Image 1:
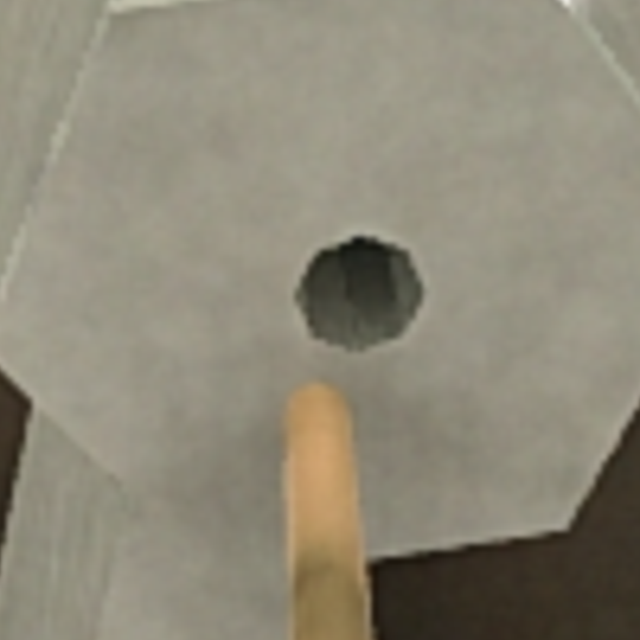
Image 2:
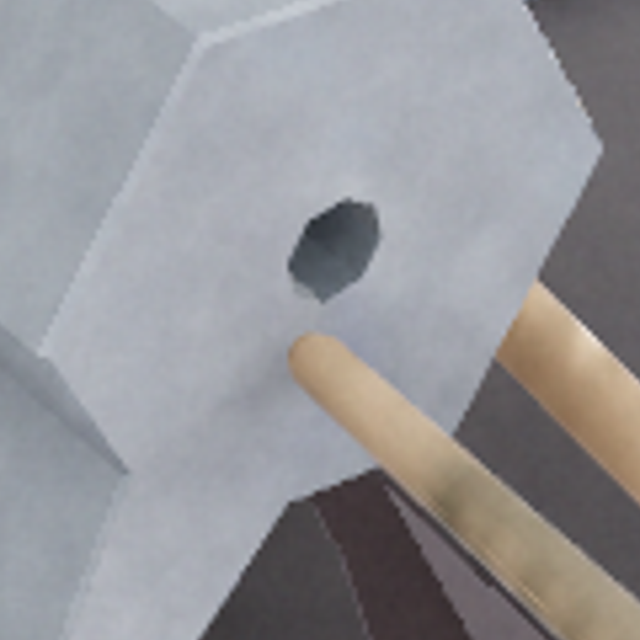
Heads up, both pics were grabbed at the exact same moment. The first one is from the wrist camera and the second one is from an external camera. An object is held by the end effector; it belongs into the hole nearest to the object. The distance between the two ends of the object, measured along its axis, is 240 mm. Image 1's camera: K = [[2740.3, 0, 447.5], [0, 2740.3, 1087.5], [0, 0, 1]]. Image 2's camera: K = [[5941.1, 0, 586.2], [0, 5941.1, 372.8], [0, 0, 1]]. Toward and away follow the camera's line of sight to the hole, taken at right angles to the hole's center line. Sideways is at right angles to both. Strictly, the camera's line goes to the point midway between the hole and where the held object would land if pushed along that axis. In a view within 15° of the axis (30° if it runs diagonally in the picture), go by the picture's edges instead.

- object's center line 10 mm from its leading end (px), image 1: [323, 523]
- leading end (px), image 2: [303, 349]
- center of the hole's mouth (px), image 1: [359, 294]
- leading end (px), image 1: [316, 399]
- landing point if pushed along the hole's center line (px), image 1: [313, 382]

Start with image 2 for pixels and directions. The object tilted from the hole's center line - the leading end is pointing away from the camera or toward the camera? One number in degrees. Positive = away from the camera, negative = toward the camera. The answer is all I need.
3
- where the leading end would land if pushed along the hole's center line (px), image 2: [287, 336]
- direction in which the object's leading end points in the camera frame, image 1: [-0.07, -0.75, 0.66]
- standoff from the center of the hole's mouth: 1.5 mm
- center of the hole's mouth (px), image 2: [334, 250]
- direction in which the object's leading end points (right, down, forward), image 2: [-0.58, -0.50, 0.64]

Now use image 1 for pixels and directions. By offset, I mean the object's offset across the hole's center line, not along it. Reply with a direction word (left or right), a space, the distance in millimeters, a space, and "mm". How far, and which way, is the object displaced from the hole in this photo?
left 3.0 mm

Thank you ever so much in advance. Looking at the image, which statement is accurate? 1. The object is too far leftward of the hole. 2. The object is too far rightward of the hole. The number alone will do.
1
